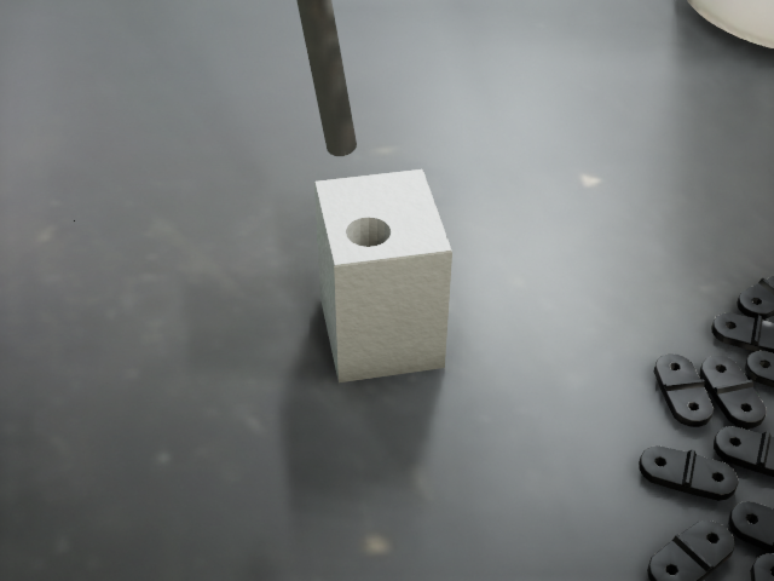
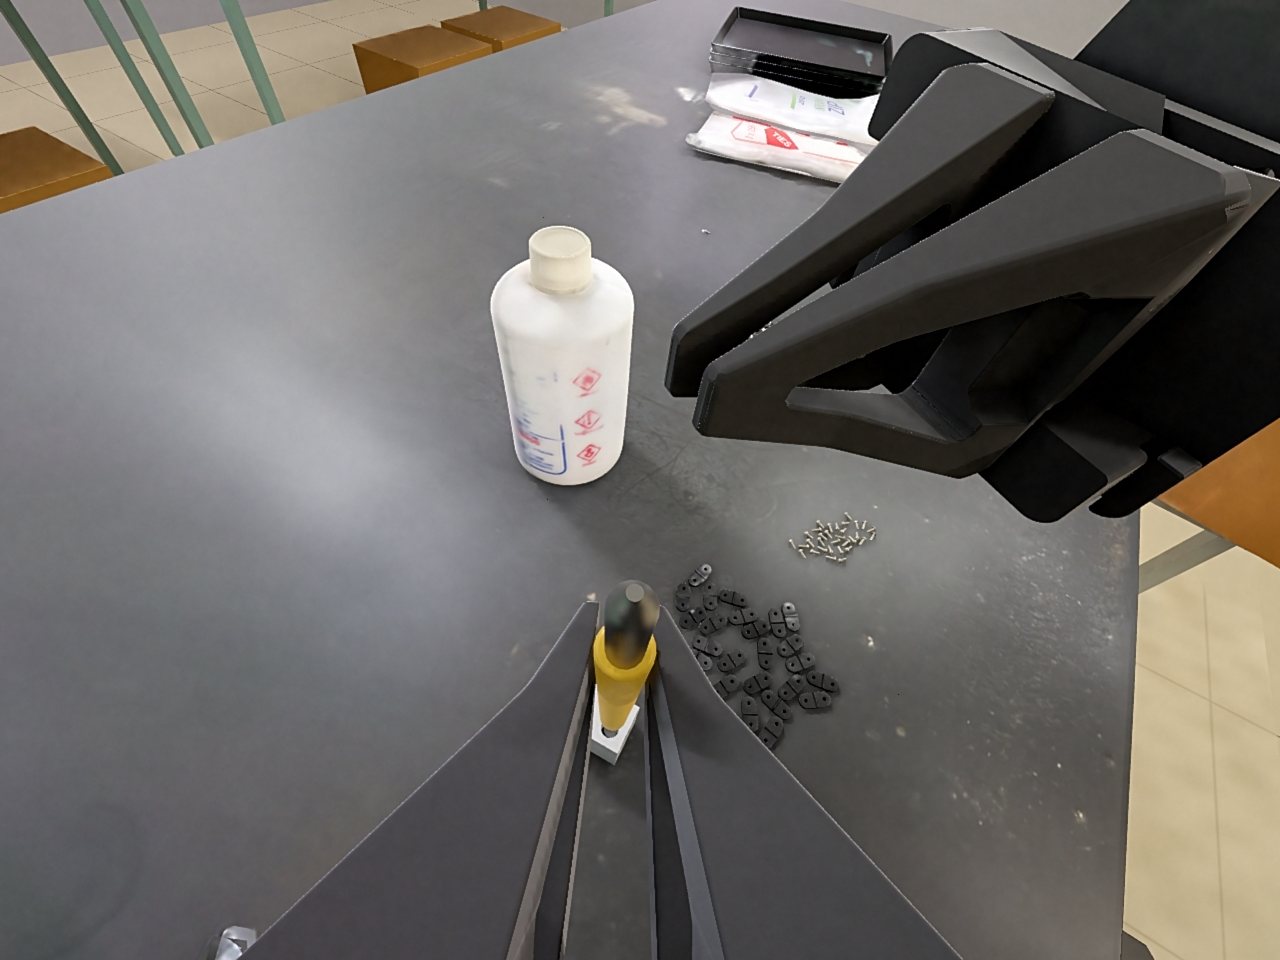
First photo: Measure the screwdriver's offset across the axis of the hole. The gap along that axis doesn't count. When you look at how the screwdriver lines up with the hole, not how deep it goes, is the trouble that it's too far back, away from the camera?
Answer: No
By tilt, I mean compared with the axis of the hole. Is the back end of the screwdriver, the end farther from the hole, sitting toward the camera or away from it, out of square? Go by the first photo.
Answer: Toward the camera
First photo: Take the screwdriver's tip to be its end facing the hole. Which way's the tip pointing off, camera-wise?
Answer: Away from the camera.
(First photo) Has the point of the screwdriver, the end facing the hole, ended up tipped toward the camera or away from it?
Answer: Away from it
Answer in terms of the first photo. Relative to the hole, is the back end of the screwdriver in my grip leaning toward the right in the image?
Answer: No
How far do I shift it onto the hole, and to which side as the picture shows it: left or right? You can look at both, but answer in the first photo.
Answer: 5.6 mm to the right
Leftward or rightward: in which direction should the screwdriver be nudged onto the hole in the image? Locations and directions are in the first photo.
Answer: Rightward
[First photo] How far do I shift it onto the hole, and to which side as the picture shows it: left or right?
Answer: 5.6 mm to the right
